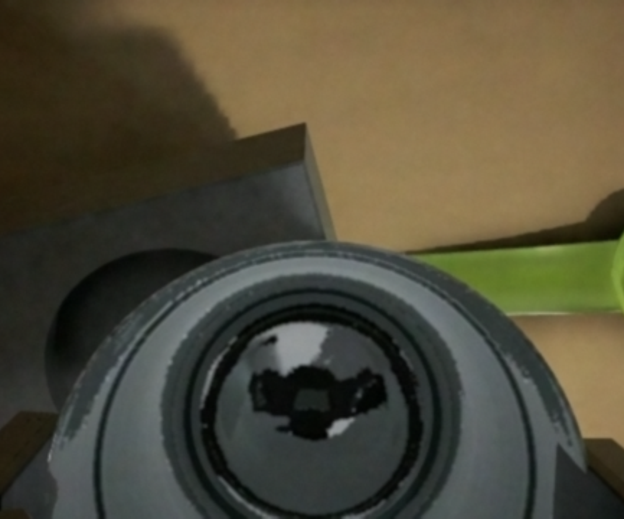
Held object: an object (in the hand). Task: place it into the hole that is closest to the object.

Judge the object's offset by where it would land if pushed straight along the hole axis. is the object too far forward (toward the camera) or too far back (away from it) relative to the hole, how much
too far forward, 4.9 mm
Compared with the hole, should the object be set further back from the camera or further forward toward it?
Further back
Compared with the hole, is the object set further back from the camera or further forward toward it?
Further forward
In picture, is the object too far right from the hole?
Yes
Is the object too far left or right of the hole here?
right
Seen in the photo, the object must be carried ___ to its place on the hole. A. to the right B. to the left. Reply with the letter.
B
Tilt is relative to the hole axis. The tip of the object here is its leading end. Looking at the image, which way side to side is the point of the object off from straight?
Right
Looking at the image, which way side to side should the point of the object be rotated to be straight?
Left
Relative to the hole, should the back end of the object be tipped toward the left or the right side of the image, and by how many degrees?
Toward the right side, 2 degrees
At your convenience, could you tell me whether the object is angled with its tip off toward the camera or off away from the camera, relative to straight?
Away
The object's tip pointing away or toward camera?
away
